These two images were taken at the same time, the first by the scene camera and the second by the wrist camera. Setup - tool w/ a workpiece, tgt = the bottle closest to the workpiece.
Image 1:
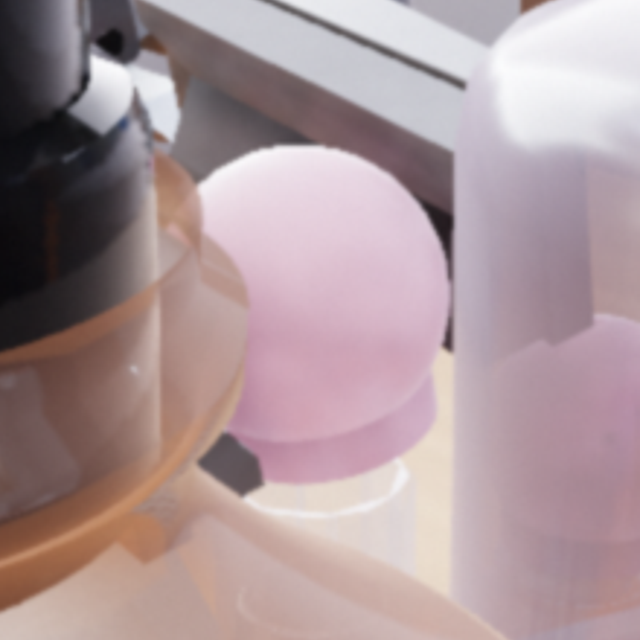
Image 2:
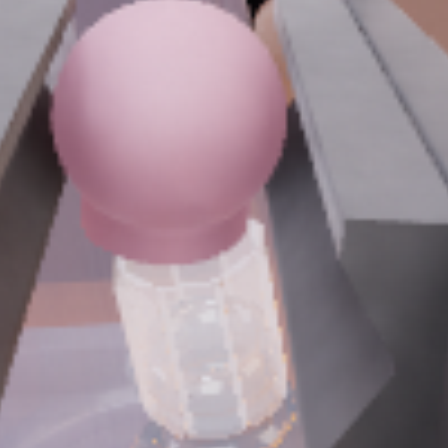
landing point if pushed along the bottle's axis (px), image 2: (170, 247)
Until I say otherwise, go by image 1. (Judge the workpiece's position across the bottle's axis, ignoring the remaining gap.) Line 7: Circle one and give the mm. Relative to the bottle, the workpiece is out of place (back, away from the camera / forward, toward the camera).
Back, away from the camera, 1.1 mm
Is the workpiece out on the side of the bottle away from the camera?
Yes
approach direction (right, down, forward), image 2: [0.16, 0.91, 0.38]
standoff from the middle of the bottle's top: 4.3 mm
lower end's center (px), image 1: (333, 425)
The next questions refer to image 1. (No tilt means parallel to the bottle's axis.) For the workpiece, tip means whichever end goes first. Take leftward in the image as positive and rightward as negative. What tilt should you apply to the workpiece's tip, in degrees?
12°
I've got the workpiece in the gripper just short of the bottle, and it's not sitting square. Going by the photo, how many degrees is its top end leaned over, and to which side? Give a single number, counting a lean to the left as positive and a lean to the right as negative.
12°
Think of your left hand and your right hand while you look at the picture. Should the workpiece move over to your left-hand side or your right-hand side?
It should move over to the left-hand side.
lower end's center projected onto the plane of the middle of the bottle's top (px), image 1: (333, 468)
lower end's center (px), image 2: (164, 215)
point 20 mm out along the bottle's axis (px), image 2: (157, 89)
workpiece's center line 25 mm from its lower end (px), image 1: (267, 166)
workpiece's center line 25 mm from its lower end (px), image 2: (175, 12)
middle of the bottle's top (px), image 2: (188, 244)
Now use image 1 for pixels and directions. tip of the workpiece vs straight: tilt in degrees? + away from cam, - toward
+6°
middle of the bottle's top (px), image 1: (313, 473)
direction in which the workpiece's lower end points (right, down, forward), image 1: [0.22, 0.82, 0.53]
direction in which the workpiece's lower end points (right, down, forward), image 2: [-0.06, 0.91, 0.41]
